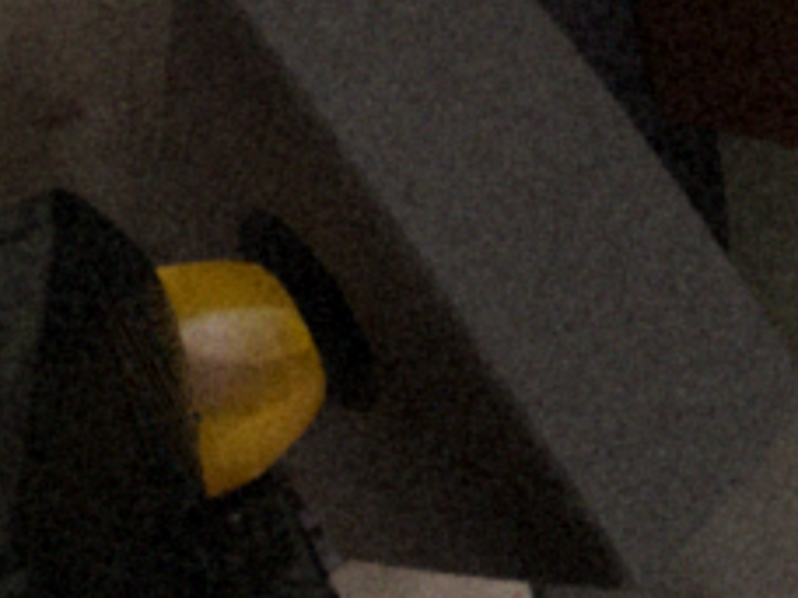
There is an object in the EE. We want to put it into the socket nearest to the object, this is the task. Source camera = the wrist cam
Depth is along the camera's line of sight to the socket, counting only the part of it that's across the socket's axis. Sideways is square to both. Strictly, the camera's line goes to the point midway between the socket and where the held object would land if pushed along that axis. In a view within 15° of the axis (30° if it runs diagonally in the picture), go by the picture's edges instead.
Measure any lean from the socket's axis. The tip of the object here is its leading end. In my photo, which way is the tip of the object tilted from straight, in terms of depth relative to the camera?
Toward the camera

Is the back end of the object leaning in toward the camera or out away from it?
away

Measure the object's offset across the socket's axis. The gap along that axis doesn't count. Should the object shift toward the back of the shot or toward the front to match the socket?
Toward the back

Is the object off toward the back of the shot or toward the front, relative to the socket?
Toward the front

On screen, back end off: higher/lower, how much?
Higher, 6°

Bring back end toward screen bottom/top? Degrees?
Toward screen bottom, 6°
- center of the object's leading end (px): x=305, y=326
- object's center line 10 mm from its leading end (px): x=242, y=356
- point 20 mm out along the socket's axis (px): x=194, y=378
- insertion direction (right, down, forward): [0.83, -0.44, 0.33]
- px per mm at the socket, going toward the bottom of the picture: 6.4
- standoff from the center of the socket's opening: 4 mm
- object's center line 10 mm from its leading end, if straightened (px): x=247, y=361
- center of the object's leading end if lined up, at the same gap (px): x=282, y=326
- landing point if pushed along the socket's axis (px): x=328, y=312
